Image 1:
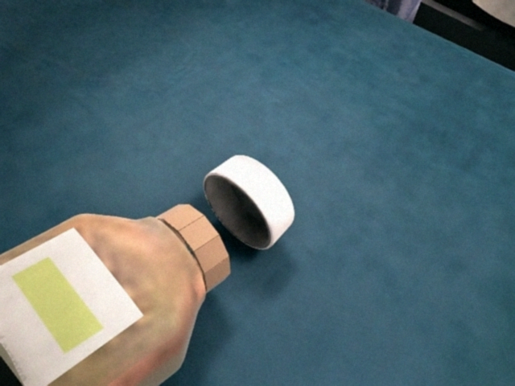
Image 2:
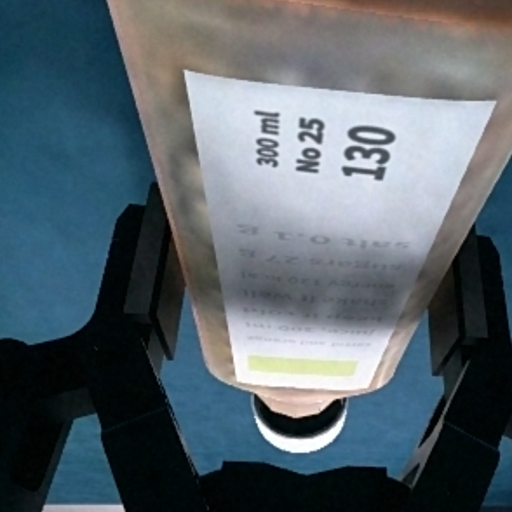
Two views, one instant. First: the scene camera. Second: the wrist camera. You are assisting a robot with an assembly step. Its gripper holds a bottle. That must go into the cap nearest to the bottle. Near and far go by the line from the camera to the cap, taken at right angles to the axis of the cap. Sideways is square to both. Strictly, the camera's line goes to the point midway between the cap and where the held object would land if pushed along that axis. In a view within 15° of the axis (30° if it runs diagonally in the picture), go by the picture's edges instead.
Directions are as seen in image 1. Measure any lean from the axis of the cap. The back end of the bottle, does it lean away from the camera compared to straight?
No

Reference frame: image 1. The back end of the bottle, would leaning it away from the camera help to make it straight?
Yes

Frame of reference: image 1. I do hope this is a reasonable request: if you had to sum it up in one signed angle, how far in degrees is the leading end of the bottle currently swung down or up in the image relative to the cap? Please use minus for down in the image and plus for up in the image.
-8°

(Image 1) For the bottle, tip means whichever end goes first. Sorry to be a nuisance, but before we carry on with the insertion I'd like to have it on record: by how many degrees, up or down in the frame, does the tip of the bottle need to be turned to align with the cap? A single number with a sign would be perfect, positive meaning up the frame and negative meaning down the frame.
+8°

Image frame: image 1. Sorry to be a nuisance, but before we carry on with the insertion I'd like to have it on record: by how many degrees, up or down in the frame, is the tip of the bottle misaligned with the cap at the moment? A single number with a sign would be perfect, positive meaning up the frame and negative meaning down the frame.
-8°

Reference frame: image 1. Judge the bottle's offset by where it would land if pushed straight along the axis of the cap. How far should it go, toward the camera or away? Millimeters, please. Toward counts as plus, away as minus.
-2 mm
